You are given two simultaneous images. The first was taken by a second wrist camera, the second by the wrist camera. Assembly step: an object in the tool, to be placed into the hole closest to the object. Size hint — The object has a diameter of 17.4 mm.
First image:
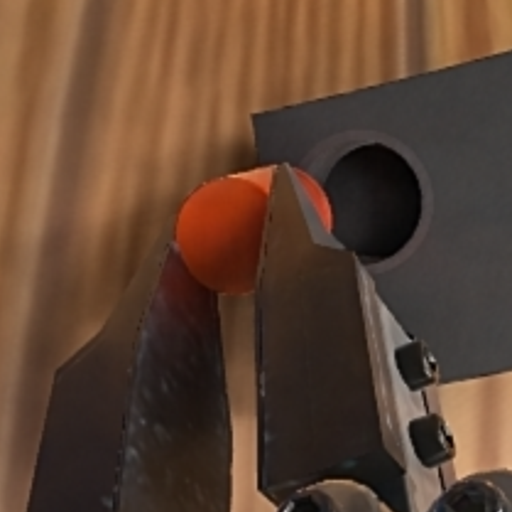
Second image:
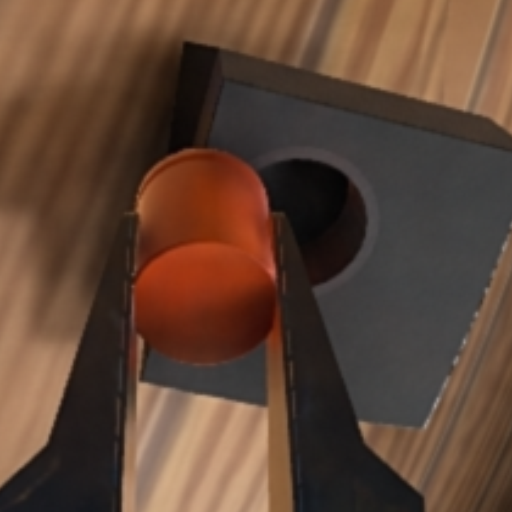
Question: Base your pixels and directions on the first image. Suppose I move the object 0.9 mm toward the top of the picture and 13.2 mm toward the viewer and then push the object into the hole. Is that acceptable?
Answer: Not yet. Swing the object's tail end 4° toward the top of the picture, pivoting on its leading end. Then make that move, and slide it straight in.
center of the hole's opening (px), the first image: (359, 202)
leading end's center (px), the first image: (277, 219)
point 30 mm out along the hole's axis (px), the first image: (306, 209)
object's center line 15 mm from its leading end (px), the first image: (249, 229)
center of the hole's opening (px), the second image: (296, 226)
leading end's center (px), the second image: (201, 207)
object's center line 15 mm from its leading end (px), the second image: (203, 265)
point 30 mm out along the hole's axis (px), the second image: (330, 344)
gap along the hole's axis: 0.8 mm
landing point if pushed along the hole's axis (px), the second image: (201, 205)
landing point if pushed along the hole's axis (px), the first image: (279, 219)
